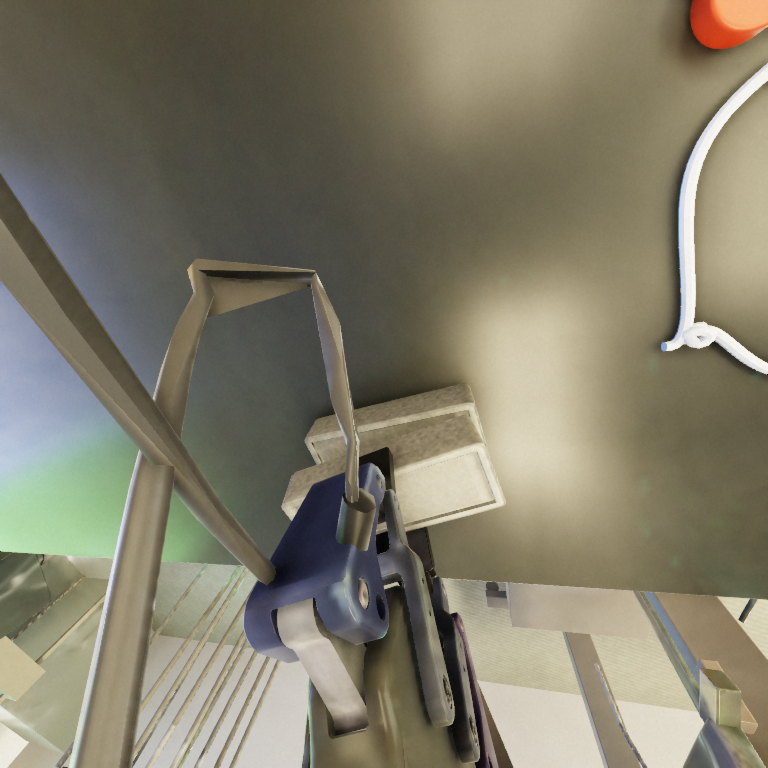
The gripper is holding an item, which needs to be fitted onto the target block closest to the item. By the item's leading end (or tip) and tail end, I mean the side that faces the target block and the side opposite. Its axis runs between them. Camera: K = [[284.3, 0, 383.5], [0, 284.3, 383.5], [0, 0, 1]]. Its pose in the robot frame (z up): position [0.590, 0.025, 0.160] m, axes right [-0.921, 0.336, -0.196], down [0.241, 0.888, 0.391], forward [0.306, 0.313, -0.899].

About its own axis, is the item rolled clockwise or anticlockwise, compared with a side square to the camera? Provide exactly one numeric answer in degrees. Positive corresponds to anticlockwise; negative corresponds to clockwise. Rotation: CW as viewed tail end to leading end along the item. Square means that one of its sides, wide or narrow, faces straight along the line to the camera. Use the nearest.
26

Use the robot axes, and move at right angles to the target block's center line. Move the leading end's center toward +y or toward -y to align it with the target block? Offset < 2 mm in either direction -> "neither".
-y

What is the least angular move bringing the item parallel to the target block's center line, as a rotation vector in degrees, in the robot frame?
[4, 8, 0]

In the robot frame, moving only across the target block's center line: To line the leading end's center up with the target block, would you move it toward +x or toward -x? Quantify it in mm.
-x, 2.6 mm

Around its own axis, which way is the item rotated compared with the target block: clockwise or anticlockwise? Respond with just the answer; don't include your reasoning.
Anticlockwise

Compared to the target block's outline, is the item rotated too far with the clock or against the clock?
against

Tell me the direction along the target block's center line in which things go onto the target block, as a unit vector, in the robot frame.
[0.00, 0.00, -1.00]

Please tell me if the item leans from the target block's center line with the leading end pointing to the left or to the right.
Left

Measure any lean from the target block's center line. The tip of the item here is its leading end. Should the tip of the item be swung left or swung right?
It should be swung right.

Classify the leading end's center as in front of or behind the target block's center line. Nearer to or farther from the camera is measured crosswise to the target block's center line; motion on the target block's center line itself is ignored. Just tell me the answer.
Behind

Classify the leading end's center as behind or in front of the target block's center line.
Behind

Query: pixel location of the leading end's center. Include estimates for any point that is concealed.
[388, 470]

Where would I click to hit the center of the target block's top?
[391, 450]

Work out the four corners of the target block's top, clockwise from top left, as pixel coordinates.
[302, 438], [474, 400], [492, 464], [328, 489]

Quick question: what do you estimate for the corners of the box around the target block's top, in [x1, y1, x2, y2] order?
[302, 400, 492, 489]

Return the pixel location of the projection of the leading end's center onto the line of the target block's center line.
[388, 461]

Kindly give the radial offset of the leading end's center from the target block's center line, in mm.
7.5 mm
